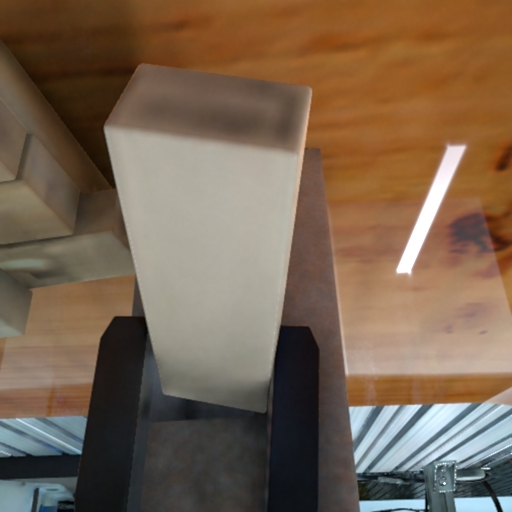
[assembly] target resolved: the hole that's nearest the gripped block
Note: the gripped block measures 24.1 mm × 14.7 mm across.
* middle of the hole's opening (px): x=202, y=385
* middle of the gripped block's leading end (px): x=220, y=375
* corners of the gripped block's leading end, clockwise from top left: x=178, y=339, x=276, y=357, x=266, y=414, x=161, y=394
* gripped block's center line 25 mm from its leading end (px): x=218, y=317
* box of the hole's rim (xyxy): [149, 349, 254, 422]
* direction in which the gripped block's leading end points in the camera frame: [-0.04, 0.63, 0.78]
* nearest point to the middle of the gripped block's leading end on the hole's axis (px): x=197, y=380
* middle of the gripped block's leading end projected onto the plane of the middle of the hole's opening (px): x=224, y=380
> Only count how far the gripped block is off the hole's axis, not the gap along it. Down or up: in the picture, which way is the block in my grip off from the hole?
up
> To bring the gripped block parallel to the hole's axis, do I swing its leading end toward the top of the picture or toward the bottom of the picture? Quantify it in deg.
10° up
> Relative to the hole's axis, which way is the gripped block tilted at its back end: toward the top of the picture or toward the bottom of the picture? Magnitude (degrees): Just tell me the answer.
10° up
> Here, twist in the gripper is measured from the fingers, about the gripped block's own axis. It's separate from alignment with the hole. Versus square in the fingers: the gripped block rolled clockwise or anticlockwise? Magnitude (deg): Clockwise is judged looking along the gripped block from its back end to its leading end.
10° clockwise
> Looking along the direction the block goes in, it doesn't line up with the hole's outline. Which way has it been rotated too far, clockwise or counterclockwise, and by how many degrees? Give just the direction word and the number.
clockwise 11
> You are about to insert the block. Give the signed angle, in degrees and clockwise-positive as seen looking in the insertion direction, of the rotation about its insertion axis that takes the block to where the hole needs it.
-11°
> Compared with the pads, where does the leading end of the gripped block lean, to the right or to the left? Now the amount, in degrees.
1° right
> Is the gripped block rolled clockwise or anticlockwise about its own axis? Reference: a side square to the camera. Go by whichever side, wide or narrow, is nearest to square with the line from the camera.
clockwise
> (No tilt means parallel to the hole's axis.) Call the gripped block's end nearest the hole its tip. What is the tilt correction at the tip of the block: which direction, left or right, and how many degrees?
Right, 12°
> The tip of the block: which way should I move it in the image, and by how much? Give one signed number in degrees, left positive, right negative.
-12°
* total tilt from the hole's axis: 16°
